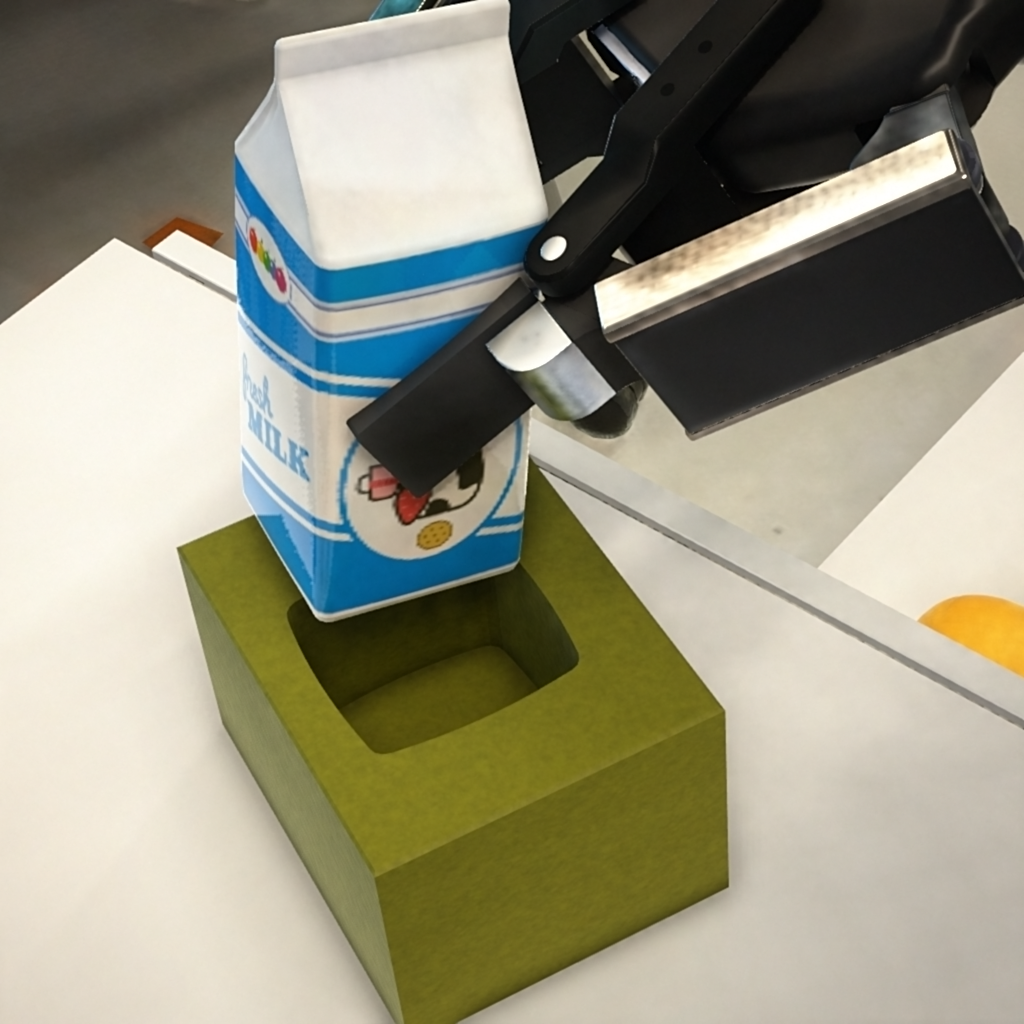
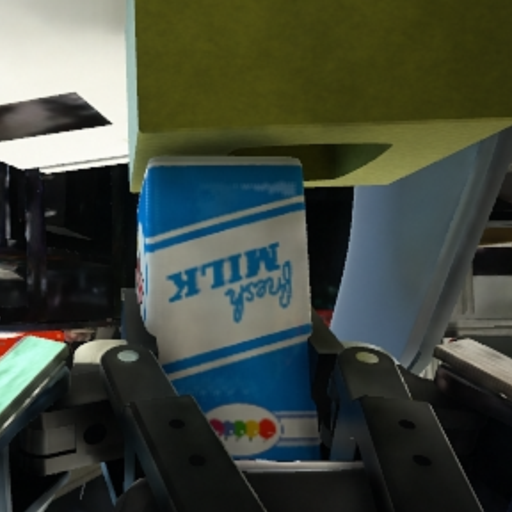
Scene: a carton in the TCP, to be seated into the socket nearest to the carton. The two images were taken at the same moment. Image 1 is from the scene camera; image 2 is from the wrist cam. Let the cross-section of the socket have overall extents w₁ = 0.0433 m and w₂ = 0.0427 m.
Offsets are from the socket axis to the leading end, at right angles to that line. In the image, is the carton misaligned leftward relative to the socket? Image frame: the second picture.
Yes
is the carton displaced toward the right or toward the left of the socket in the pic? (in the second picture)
toward the left
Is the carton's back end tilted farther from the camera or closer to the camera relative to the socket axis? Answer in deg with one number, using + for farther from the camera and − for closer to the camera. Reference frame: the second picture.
-9
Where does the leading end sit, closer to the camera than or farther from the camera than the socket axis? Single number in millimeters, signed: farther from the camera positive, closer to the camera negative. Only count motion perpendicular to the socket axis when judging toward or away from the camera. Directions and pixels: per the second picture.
-6.6
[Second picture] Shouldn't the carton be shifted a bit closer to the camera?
No
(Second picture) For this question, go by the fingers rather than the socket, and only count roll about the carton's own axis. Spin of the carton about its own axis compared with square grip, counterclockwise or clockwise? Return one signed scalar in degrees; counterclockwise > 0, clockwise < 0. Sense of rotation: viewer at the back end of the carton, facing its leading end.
0
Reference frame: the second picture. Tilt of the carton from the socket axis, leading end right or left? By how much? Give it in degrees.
1° left
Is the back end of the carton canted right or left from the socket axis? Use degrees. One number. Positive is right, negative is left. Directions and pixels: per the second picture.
1
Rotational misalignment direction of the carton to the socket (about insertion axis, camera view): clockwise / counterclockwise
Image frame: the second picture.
clockwise
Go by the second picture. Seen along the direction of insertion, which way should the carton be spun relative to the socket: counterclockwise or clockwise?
It should be spun counterclockwise.
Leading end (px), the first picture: (379, 533)
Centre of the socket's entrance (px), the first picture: (431, 635)
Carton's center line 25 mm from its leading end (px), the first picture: (382, 427)
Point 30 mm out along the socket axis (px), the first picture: (413, 520)
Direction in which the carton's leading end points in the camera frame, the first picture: [-0.06, 0.75, 0.66]
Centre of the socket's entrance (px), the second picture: (291, 165)
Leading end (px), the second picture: (211, 183)
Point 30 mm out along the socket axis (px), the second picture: (295, 273)
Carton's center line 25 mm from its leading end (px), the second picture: (214, 271)
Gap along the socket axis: 4.6 mm
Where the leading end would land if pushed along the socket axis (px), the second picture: (210, 167)
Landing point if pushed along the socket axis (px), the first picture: (382, 550)
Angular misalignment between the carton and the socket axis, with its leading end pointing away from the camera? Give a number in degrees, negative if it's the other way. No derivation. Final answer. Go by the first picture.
-4
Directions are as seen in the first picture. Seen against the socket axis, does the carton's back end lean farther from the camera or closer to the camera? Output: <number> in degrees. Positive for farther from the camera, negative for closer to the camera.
4
